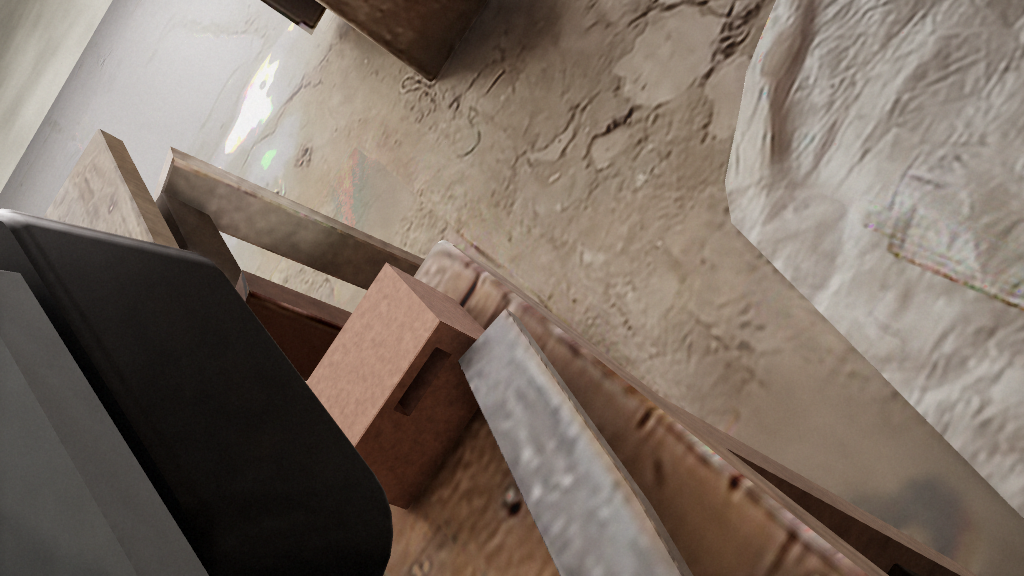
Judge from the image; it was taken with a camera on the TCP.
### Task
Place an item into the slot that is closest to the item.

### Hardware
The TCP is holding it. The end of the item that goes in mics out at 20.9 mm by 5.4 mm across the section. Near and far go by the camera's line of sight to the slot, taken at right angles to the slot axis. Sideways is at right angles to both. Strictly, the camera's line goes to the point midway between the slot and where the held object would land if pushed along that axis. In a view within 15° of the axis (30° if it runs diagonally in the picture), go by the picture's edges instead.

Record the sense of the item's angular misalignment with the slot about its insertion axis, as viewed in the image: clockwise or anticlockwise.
clockwise
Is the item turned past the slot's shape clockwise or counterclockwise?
clockwise
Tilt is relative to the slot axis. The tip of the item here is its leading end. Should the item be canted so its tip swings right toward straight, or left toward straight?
Left
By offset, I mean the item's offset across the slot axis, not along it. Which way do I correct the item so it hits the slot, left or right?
left
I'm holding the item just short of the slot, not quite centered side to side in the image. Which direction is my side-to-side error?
Rightward.
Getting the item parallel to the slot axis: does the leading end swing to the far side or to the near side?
Near side
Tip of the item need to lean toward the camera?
Yes
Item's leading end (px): (487, 336)
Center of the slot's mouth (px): (422, 382)
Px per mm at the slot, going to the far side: 2.8
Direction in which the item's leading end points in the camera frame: [-0.29, -0.43, 0.85]
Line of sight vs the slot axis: 38°
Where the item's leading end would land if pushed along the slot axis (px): (483, 332)
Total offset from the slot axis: 21.9 mm
